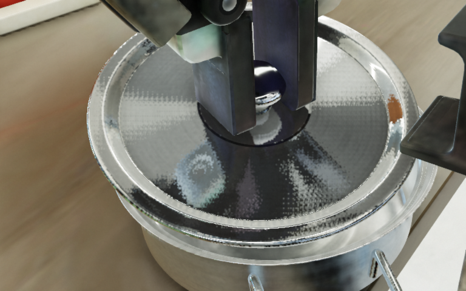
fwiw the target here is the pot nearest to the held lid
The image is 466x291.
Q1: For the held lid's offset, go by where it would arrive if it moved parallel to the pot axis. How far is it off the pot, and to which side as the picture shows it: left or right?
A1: 5 mm to the left

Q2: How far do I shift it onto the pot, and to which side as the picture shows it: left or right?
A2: 5 mm to the right

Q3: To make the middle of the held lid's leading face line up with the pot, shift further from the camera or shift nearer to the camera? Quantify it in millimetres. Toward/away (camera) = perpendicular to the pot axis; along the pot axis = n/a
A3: nearer, 2 mm

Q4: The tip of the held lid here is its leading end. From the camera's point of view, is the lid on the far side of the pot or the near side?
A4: The far side

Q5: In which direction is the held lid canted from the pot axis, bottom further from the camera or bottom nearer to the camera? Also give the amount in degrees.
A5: further, 10.4 degrees

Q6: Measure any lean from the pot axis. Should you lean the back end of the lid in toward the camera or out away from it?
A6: away

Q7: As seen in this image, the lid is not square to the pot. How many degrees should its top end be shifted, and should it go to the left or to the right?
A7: 5.6 degrees, to the left

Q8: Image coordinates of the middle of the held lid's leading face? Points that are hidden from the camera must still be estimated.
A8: (253, 110)

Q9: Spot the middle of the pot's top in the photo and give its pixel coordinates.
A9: (271, 141)

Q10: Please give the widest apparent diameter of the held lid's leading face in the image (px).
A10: 332 px

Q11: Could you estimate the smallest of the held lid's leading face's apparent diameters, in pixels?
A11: 241 px

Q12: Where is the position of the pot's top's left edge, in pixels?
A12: (111, 150)

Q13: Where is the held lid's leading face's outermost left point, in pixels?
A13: (88, 108)

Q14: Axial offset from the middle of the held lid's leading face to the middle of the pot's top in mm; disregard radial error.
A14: 11 mm

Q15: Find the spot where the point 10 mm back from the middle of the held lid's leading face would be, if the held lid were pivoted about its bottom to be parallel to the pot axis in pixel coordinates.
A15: (252, 82)

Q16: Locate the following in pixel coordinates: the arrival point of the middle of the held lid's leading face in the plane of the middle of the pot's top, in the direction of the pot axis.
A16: (255, 138)
